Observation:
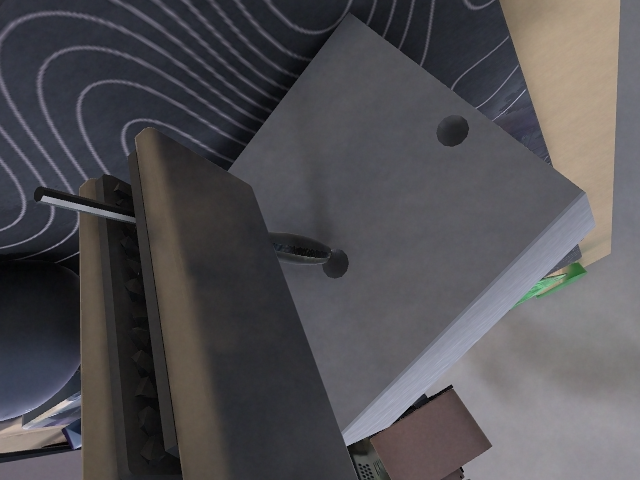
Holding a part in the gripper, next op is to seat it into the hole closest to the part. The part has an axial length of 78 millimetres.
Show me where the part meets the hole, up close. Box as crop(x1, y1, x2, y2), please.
crop(250, 220, 380, 350)
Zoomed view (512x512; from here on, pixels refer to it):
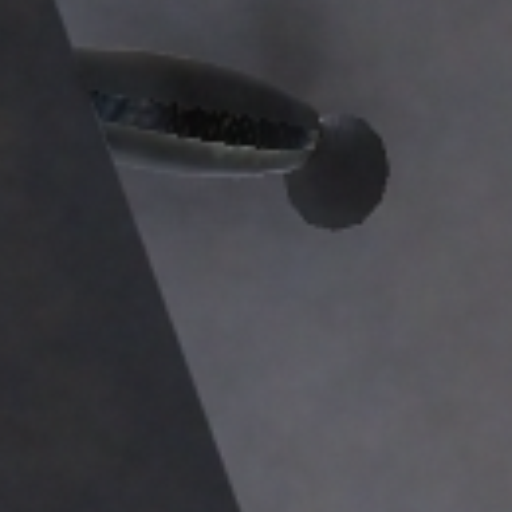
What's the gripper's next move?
Shift the part 1.8 mm toward the bottom of the picture and 3.0 mm nearer to the camera. Then push it straight in.
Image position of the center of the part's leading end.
(289,133)
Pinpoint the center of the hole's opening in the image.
(335,171)
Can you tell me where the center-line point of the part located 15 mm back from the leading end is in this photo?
(168,110)
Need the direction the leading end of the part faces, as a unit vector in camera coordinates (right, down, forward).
[0.49, 0.11, 0.86]
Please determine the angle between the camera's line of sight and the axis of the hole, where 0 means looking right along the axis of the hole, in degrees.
28.6
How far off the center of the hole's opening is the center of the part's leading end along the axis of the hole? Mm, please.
1.8 mm
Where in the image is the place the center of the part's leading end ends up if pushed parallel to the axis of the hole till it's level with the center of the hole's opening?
(303,136)
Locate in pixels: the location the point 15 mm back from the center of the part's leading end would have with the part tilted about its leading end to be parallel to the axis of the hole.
(167,107)
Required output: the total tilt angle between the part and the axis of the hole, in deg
0.9
